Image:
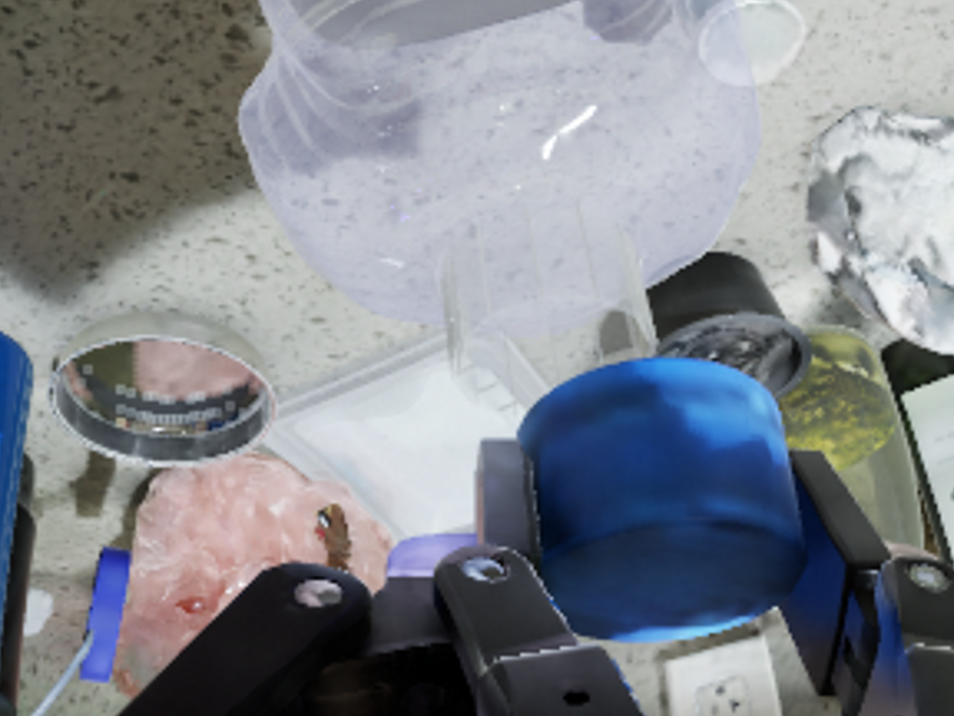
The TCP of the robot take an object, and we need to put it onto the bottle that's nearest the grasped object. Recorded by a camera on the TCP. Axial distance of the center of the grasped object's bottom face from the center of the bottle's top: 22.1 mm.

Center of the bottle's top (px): (553, 361)
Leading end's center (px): (647, 433)
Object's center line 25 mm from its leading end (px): (664, 580)
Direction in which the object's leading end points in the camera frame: [0.01, -0.85, 0.53]
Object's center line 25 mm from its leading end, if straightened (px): (676, 579)
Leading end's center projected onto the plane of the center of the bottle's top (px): (623, 322)
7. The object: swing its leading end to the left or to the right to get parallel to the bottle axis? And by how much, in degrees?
Left, 4°
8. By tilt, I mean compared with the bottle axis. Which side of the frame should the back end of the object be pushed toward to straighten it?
Right
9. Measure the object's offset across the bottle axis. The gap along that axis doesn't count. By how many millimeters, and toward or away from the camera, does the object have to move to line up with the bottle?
7.2 mm away from the camera.
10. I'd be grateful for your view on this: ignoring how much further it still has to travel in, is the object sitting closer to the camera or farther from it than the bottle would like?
closer
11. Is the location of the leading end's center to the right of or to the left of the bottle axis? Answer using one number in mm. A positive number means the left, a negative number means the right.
-12.9
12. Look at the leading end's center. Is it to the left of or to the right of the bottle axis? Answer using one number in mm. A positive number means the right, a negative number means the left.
12.9
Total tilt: 4°
